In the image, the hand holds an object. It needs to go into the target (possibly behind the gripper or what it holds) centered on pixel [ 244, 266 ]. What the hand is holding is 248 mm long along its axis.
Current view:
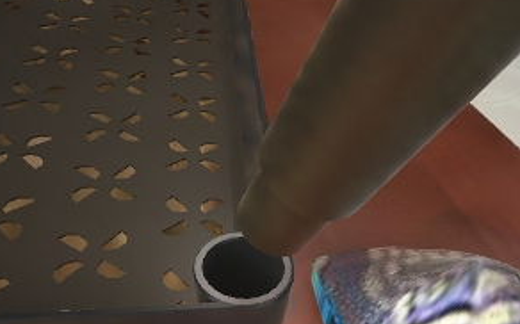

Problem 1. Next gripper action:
Swing the object's tail end 15° to the left and 17° away from the viewer, pivoting on its bottom. Move the object 4.6 mm to the left and 2.5 mm toward the viewer. Then guide it straight in.
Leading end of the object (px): [274, 222]
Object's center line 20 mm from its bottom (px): [323, 159]
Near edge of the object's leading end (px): [268, 257]
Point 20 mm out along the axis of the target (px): [249, 181]
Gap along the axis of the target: 9.6 mm
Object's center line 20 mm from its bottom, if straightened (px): [287, 121]
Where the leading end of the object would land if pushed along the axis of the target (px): [270, 258]
